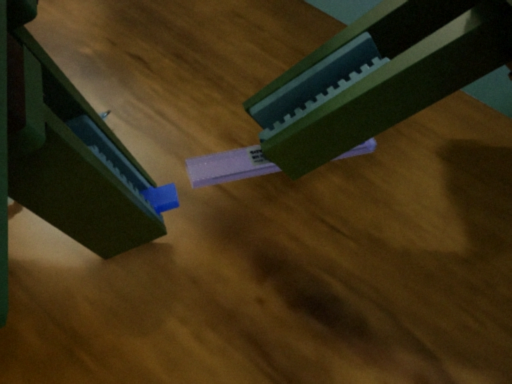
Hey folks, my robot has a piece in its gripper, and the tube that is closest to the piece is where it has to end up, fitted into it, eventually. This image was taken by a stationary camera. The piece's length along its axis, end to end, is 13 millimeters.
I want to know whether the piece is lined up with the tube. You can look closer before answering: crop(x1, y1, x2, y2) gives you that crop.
crop(120, 130, 230, 240)
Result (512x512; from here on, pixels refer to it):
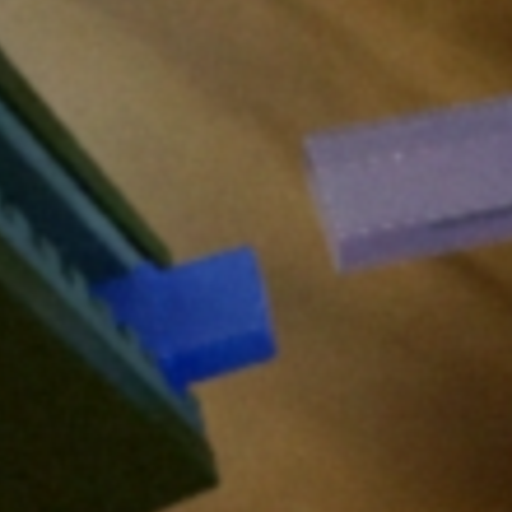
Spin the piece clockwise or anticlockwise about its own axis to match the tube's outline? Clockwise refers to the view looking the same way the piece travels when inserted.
Clockwise
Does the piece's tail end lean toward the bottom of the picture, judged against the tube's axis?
Yes
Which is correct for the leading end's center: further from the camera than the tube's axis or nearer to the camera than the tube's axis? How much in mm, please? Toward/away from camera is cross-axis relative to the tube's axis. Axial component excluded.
Can't tell exactly from this view: probably between 3.0 mm nearer and 7.0 mm further. I'd look again from closer, or from another side.
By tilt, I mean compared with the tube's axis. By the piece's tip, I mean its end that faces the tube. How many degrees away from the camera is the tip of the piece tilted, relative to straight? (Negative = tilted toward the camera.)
-13°
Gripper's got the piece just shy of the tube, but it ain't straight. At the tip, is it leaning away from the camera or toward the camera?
Toward
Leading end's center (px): (264, 300)
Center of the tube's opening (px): (320, 204)
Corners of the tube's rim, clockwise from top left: (304, 140), (337, 238), (336, 269), (305, 171)
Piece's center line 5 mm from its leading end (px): (199, 320)
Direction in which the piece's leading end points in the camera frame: [0.96, -0.29, 0.04]
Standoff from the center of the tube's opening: 5.4 mm
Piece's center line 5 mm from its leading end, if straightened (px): (197, 314)
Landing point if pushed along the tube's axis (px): (334, 286)
